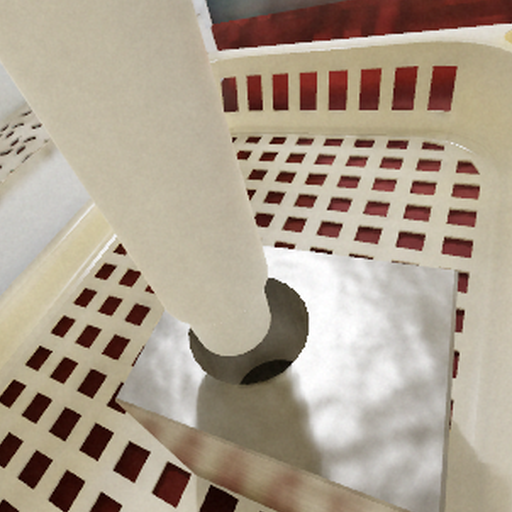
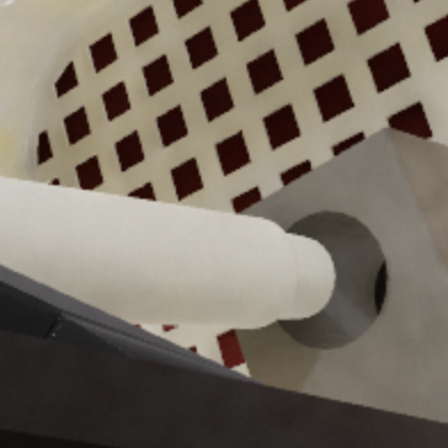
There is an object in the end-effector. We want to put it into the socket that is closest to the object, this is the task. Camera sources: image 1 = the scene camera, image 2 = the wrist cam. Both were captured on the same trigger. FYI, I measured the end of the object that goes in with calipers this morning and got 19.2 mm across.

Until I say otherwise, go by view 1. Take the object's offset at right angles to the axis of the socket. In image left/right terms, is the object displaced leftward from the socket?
Yes

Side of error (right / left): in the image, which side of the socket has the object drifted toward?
Left

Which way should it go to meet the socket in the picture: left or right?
Right

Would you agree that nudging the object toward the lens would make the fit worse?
Yes
